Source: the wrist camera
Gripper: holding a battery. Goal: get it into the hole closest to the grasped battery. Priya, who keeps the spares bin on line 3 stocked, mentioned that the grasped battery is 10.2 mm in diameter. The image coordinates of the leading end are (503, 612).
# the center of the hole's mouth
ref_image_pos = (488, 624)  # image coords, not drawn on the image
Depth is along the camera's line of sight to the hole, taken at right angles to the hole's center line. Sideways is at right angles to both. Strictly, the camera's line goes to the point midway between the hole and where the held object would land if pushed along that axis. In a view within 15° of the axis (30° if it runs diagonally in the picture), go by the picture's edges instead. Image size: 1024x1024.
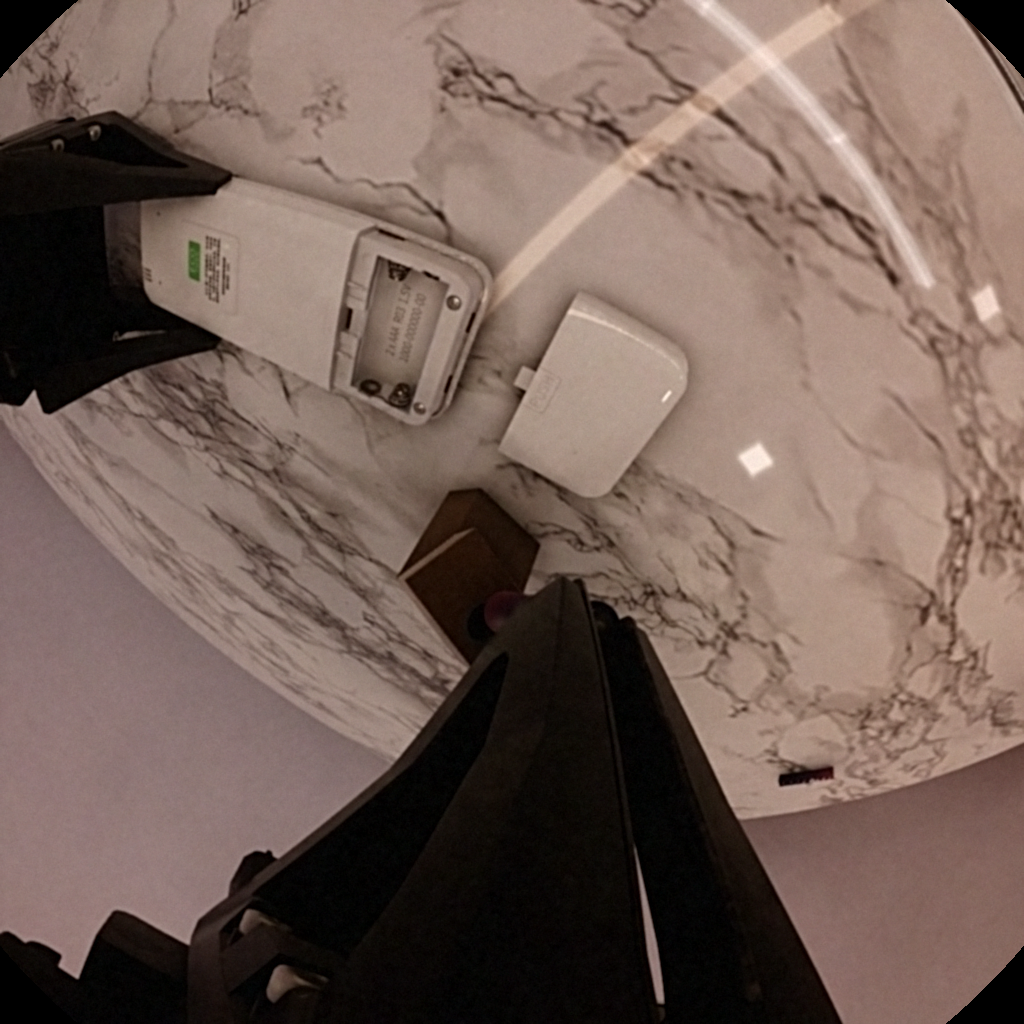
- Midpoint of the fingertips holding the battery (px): (578, 621)
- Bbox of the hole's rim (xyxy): [467, 603, 508, 645]
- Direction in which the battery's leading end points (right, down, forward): [-0.35, 0.12, 0.93]
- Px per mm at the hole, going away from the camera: 3.5
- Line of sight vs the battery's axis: 20 deg
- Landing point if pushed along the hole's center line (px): (483, 607)

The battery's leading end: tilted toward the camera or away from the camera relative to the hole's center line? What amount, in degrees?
Toward, 1 deg

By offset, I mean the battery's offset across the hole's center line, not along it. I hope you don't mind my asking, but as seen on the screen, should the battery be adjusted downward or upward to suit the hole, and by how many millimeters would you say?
Downward, 4.1 mm

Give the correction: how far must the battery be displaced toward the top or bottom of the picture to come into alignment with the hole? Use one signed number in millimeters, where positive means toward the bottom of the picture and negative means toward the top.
+4.1 mm

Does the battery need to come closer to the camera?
No.

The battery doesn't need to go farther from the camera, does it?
Yes, it does.
